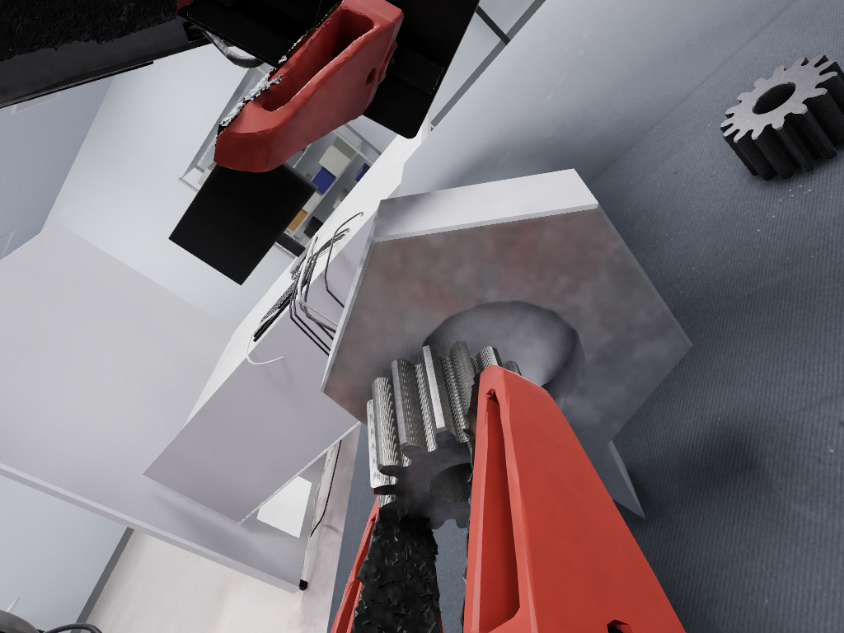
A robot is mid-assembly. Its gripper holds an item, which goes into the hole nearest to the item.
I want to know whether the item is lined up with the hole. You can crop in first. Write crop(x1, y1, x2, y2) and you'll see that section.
crop(210, 213, 630, 633)
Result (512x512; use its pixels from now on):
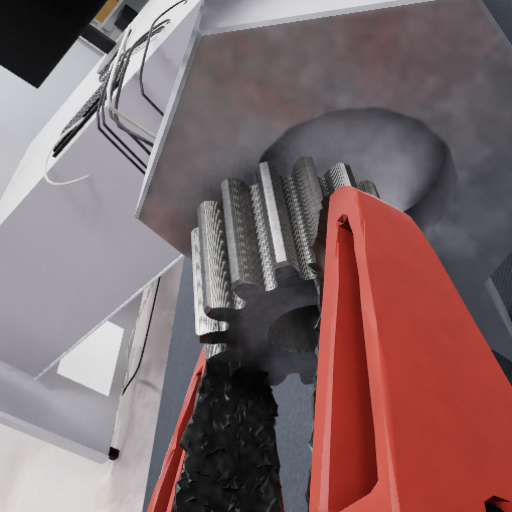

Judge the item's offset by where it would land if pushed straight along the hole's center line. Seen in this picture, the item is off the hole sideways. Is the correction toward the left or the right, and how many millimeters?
Toward the right, 14.9 mm

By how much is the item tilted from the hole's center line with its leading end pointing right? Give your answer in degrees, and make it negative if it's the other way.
-7

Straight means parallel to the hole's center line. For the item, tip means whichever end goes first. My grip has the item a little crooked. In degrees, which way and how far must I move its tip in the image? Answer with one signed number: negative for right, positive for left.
-7°

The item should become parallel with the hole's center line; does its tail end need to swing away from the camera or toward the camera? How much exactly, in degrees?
Toward, 6 degrees

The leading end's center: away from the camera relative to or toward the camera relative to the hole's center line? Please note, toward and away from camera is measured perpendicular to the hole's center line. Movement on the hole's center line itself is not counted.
Away

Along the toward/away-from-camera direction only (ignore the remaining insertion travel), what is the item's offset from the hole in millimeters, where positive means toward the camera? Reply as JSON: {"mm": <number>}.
{"mm": -4.7}

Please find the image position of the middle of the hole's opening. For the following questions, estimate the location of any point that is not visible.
[353, 191]

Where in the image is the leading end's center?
[288, 226]

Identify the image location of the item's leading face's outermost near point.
[278, 156]

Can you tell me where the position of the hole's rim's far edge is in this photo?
[357, 262]

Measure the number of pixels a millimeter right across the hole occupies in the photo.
4.7

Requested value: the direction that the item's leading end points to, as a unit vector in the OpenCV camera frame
[-0.12, -0.63, 0.77]

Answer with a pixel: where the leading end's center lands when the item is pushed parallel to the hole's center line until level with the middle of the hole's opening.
[287, 213]

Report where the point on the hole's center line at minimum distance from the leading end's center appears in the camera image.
[355, 203]

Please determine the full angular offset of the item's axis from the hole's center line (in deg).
9 degrees
